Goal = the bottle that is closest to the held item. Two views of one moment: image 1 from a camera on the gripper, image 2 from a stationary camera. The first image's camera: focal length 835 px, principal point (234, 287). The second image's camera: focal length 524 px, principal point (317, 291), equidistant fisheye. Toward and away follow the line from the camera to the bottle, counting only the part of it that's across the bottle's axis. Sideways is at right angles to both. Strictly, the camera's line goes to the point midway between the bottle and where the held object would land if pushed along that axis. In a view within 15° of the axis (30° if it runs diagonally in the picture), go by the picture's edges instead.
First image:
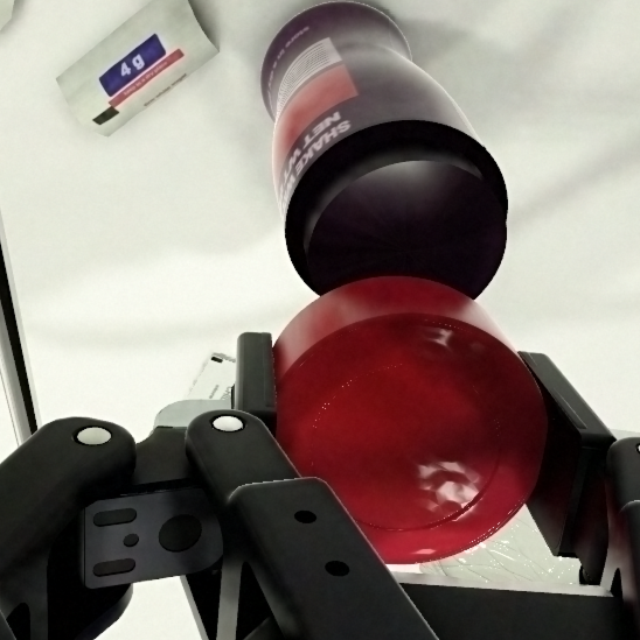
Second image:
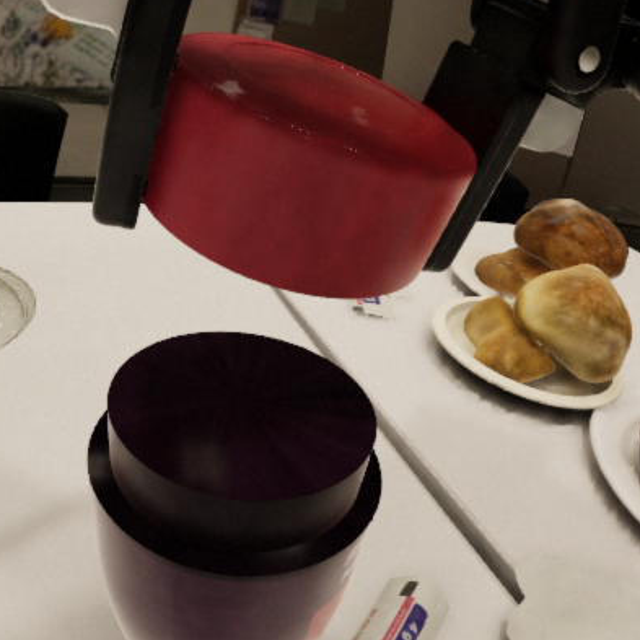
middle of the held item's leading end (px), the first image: (388, 395)
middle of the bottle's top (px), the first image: (407, 251)
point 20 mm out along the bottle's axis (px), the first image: (429, 306)
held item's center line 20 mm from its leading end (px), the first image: (404, 448)
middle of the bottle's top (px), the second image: (244, 399)
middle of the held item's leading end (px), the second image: (284, 198)
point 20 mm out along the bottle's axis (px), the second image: (261, 282)
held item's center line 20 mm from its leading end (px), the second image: (329, 86)
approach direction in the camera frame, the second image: [-0.18, 0.90, 0.40]
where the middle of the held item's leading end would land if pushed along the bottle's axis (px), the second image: (260, 344)
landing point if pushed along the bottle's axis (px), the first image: (363, 313)

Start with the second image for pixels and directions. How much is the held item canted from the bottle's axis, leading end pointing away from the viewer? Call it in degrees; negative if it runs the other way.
12

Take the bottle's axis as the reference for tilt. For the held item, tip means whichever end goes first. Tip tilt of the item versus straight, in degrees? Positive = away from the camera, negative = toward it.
+12°

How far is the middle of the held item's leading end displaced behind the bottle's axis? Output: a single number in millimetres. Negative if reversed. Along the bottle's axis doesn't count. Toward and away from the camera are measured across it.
18

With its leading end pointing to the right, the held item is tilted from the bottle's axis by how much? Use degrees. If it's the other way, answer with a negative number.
-10

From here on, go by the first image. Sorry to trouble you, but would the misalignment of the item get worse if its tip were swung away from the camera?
Yes

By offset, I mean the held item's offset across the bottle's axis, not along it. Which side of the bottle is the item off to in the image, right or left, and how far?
Left, 13 mm

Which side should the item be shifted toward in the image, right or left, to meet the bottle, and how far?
Right, 13 mm

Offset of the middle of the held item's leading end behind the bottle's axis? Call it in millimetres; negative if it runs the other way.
12
